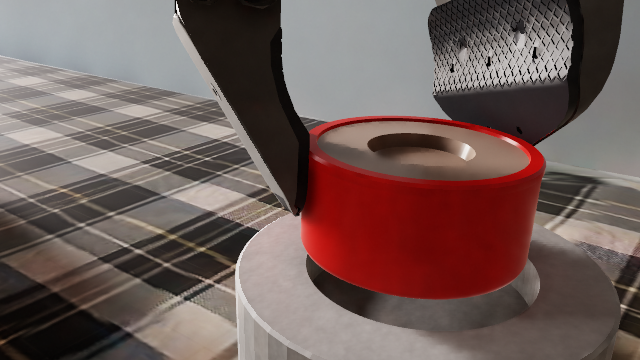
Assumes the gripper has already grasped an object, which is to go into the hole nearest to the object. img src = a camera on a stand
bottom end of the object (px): [410, 244]
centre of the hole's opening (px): [419, 263]
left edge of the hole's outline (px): [308, 252]
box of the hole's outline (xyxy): [305, 216, 539, 331]
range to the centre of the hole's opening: 14.2 cm
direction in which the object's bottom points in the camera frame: [-0.04, 0.94, 0.34]
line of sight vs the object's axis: 64°
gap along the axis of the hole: 3 mm
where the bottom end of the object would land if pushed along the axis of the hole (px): [409, 256]
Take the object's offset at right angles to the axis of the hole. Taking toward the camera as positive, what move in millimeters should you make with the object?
3 mm
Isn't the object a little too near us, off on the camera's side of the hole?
No
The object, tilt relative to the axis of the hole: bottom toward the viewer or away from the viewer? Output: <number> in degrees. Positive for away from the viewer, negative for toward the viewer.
-1
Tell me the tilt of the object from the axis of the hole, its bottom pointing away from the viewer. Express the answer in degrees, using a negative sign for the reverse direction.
-1
